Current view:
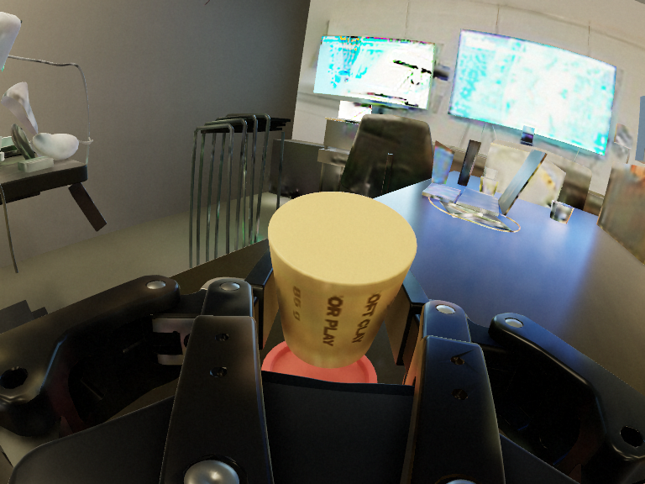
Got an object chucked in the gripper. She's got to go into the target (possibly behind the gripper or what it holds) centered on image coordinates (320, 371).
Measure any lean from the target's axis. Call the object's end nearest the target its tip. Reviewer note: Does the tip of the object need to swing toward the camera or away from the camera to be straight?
The tip needs to swing 17° toward the camera.

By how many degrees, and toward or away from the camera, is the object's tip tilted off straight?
17 degrees, away from the camera.
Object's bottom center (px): x=328, y=330
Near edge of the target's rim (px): x=313, y=409
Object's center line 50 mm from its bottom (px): x=343, y=234
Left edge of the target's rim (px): x=271, y=362
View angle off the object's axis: 36°
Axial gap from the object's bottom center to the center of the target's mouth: 2.5 cm
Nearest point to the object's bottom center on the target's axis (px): x=328, y=329
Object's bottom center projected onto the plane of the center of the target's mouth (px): x=320, y=372
